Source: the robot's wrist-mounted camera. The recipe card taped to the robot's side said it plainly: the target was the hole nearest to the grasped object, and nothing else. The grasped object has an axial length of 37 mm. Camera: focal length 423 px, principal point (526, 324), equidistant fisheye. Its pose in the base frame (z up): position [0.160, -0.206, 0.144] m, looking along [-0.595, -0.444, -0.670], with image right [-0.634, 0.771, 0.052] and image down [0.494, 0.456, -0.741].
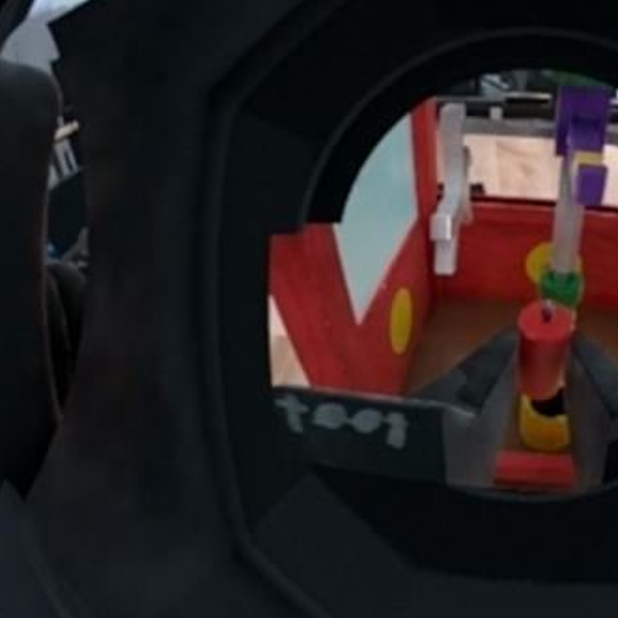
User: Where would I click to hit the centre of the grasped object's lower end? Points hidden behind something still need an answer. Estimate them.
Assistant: (538, 381)
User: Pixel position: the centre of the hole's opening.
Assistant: (550, 400)
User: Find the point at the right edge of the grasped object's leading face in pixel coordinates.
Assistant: (559, 384)
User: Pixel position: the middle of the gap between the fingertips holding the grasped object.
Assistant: (541, 345)
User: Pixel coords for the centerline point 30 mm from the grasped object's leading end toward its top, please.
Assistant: (545, 324)
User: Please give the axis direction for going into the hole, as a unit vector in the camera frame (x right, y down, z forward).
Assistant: [-0.05, 0.74, 0.67]
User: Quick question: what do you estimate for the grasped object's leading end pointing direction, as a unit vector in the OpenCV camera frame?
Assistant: [-0.04, 0.61, 0.79]
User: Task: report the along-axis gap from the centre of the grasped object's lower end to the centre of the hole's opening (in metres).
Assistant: 0.0138 m
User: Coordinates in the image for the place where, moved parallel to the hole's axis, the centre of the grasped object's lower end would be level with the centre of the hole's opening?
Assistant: (535, 407)
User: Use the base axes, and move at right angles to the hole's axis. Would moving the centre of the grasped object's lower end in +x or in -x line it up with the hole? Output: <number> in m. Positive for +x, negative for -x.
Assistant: -0.0061
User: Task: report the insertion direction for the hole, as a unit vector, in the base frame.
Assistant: [0.00, 0.00, -1.00]
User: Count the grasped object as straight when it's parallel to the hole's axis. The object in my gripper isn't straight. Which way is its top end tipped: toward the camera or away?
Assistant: Toward the camera.
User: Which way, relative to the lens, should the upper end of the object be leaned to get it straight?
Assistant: Away from the lens
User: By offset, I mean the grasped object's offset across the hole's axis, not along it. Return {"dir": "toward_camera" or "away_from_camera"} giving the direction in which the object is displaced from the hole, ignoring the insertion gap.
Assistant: {"dir": "toward_camera"}
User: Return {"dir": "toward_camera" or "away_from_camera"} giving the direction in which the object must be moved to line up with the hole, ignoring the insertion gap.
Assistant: {"dir": "away_from_camera"}
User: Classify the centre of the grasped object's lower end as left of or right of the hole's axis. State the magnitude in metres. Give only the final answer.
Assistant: left, 0.0051 m
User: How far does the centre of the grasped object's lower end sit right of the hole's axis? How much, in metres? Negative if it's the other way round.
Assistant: -0.0051
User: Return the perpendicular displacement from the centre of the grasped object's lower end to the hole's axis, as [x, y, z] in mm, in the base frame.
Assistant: [-6.1, 2.2, 0.0]
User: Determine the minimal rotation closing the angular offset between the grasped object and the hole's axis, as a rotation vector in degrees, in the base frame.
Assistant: [6, -8, 0]
